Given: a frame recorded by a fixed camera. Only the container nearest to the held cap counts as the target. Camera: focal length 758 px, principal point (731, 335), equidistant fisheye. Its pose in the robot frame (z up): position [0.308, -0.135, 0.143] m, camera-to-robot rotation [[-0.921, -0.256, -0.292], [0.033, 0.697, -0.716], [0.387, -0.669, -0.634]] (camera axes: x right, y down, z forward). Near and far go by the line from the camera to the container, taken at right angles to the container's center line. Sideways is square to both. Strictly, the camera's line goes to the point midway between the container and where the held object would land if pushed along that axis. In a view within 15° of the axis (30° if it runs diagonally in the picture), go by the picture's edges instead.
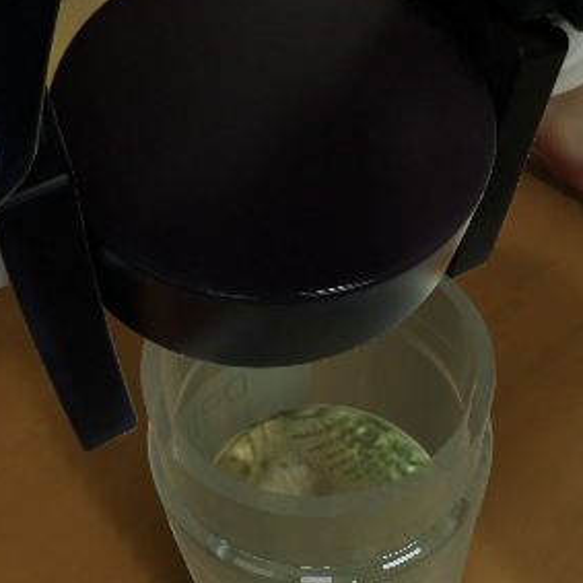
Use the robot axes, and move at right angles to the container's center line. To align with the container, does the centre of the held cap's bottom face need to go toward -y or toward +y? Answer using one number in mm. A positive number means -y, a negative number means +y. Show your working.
Move to the right ≈ 5.8 mm, along [-0.92, -0.39, 0.00]
Move further from the camera ≈ -12.9 mm, along [0.39, -0.92, 0.00]
y: 5.8 × -0.39 + -12.9 × -0.92 = 9.6 mm
=> -9.6
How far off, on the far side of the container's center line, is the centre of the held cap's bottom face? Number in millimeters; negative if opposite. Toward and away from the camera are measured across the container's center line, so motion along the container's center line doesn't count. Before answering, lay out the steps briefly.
Bottom at (264, 170), container at (318, 351)
Gap along the axis ≈ 13.1 mm
Pushed straight on, it lands at (264, 265)
Its miss has a component of 86.7 px further from the camera
Scale that way ≈ 6.73 px/mm
Offset = 86.7 / 6.73 = 12.9 mm
=> 12.9
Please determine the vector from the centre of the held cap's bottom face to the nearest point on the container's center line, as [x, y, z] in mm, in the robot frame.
[-10.4, 9.6, 0.0]
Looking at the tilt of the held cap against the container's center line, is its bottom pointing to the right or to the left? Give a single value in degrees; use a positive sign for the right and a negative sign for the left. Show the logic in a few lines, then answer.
Bottom at (264, 170)
10 mm back along its center line: (275, 102)
If it were straight, that would be at (267, 85)
The difference has a component of 9.7 px to the right
At about 10.2 px/mm, that's 9.7 / 10.2 = 1.0 mm
Its tail end leans asin(1.0 / 10) = 6° that way, so its bottom points to the left
=> -6
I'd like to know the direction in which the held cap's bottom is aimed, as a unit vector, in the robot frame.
[0.19, -0.19, -0.96]
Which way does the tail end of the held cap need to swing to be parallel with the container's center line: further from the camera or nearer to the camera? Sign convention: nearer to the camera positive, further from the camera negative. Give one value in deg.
-15
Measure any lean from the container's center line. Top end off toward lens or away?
toward
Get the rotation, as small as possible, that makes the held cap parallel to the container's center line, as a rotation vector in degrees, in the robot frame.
[11, 11, 0]
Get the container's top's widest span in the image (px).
357
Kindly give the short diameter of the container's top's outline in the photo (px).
288
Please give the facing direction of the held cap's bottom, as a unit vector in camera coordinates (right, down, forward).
[-0.55, 0.46, 0.70]
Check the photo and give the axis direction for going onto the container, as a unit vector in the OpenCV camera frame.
[-0.39, 0.67, 0.63]
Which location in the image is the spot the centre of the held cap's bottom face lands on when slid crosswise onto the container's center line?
(319, 255)
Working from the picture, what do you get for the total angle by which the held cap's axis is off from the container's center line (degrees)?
16
